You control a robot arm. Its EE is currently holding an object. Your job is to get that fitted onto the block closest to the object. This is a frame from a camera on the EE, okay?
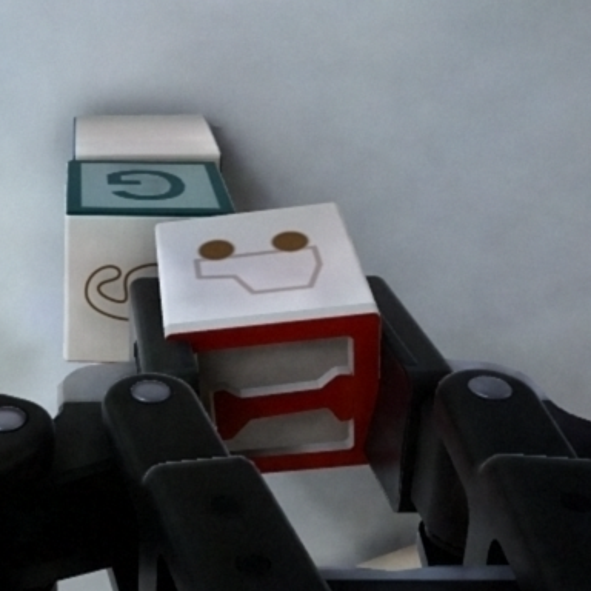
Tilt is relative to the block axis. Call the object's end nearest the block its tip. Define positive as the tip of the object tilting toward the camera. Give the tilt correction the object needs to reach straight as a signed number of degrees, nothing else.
-10
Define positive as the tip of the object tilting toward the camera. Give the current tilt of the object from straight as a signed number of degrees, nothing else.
10
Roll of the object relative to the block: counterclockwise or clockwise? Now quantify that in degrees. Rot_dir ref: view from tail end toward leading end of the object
9 deg counterclockwise
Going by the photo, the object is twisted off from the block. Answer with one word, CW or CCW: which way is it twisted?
CCW
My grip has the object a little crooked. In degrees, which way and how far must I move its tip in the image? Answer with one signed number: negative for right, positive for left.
4°
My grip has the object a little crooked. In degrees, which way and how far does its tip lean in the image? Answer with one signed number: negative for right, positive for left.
-4°
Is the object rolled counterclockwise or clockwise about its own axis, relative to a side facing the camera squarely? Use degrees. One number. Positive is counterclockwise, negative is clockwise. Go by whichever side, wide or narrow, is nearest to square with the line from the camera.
-6
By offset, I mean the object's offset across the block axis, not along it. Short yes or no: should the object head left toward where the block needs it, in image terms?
Yes
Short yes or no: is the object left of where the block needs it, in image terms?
No
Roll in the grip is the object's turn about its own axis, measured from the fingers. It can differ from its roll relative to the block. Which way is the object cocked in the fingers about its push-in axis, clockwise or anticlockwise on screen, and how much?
anticlockwise, 9°
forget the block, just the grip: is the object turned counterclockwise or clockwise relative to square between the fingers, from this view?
counterclockwise
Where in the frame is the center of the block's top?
(148, 292)
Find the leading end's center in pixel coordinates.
(250, 282)
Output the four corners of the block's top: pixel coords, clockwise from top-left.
(64, 211), (239, 213), (227, 367), (62, 364)
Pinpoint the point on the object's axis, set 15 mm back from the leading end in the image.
(262, 338)
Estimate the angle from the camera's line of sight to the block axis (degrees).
26
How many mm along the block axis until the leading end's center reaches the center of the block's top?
3.6 mm
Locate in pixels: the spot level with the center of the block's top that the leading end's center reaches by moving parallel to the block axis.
(246, 274)
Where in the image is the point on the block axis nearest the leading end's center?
(149, 301)
